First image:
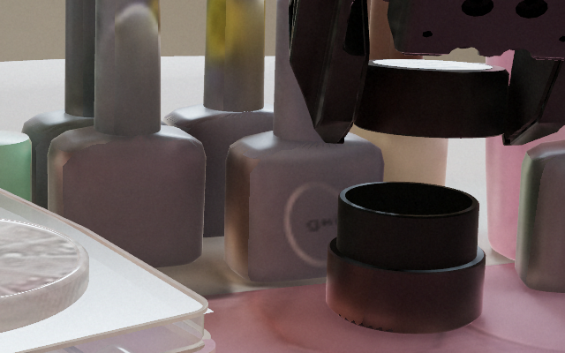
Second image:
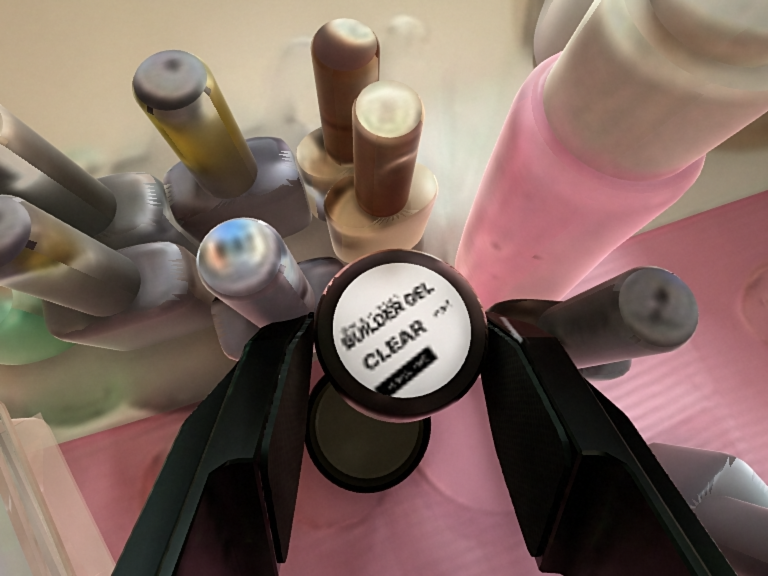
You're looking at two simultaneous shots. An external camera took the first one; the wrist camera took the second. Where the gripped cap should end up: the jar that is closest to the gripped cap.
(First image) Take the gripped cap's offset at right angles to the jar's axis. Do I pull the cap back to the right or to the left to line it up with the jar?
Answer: left

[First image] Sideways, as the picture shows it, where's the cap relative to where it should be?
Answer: Too far right

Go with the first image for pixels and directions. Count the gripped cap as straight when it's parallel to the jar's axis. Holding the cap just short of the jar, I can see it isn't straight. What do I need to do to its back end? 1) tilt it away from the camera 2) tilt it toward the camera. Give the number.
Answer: 2

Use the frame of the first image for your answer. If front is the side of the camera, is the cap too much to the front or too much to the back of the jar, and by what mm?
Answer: Too much to the back, 20.5 mm.

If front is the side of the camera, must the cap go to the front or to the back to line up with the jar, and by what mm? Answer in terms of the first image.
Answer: To the front, 20.5 mm.

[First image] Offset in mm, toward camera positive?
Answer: -20.5 mm
